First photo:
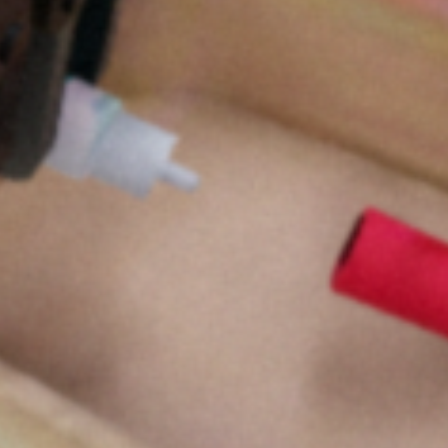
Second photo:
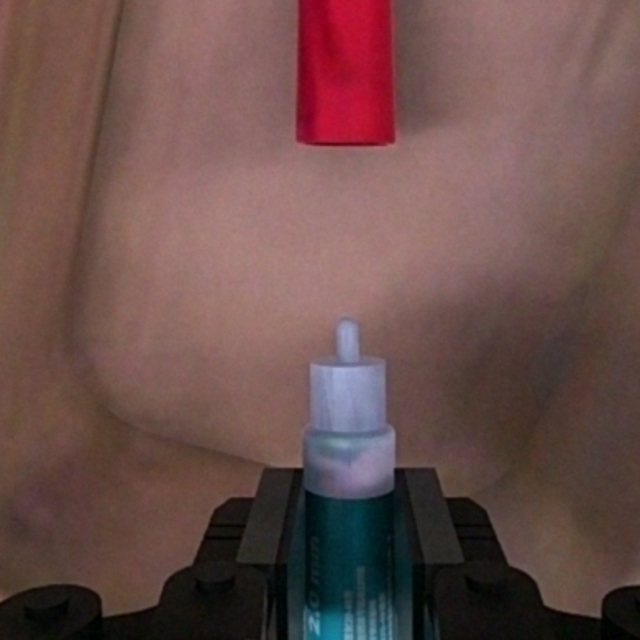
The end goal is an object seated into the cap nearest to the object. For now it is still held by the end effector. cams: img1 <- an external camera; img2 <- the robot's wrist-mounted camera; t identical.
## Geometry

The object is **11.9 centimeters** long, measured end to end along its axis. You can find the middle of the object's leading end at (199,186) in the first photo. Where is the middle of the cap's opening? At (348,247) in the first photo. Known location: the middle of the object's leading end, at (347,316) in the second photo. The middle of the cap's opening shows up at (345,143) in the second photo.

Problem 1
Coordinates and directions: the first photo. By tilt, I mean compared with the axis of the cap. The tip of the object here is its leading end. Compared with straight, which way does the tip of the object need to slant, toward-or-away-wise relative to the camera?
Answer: Toward the camera
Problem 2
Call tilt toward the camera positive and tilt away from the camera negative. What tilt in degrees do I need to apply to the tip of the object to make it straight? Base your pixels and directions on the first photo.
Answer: +2°
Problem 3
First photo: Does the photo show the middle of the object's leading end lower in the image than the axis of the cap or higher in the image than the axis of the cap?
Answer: Lower
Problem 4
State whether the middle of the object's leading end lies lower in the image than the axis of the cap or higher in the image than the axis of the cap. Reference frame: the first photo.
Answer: Lower
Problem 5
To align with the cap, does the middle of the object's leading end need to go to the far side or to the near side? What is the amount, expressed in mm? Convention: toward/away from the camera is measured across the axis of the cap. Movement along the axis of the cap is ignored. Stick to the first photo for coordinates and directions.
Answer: Near side, 1.2 mm
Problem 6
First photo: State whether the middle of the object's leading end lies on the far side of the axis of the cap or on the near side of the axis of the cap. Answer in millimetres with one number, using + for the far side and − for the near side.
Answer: 1.2
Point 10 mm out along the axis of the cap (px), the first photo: (297,224)
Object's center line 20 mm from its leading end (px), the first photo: (92,136)
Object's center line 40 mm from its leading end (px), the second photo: (349,561)
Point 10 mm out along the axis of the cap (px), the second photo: (346,205)
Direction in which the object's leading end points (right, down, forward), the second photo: [-0.01, -1.00, 0.01]
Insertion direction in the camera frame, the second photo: [0.00, -1.00, -0.03]
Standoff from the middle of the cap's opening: 28.2 mm
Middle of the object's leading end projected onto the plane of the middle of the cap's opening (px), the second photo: (346,144)
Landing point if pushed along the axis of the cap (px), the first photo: (345,253)
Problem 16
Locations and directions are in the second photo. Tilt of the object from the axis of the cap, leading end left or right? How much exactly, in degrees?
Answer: 0°
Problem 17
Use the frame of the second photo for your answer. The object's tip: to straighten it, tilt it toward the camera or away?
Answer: Toward, by 2°.
